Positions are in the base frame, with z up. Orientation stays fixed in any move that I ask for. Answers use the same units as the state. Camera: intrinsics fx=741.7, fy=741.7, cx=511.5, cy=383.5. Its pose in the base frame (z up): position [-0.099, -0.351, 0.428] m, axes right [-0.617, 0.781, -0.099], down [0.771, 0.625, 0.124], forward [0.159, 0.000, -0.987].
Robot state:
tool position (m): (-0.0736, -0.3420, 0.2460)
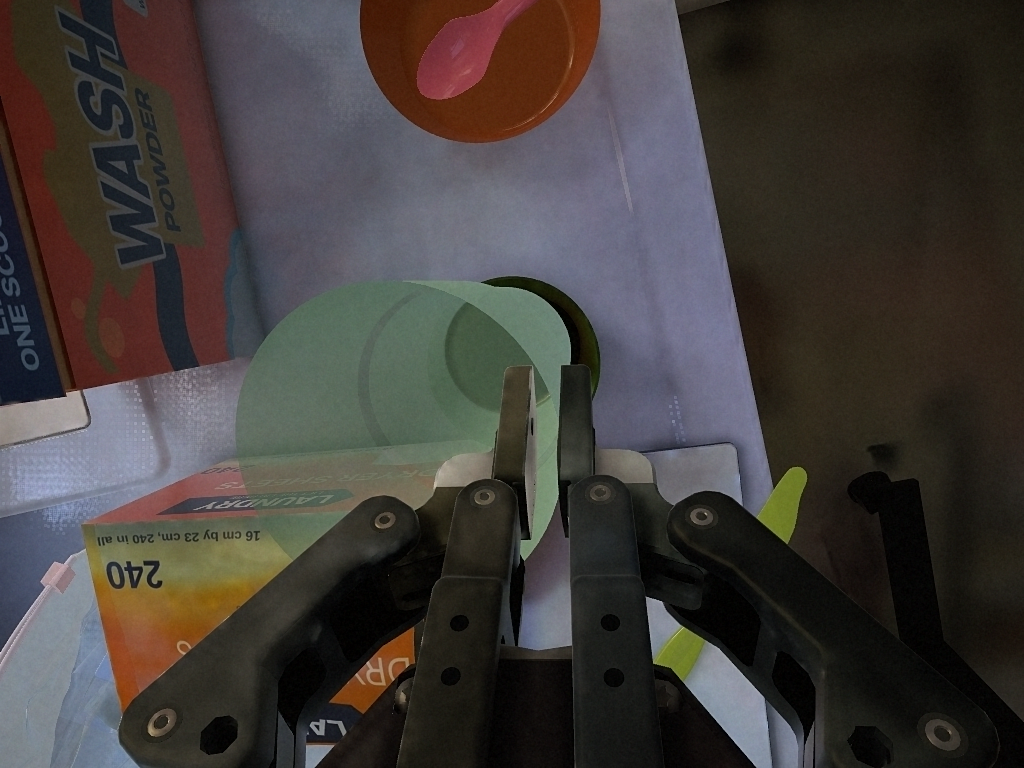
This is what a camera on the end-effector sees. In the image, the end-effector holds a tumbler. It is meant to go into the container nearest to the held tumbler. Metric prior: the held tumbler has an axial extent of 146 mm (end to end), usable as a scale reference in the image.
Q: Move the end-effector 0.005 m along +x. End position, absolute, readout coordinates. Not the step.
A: (-0.0686, -0.3420, 0.2460)
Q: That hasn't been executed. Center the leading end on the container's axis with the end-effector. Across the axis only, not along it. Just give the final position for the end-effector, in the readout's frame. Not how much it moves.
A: (-0.0677, -0.3372, 0.2460)
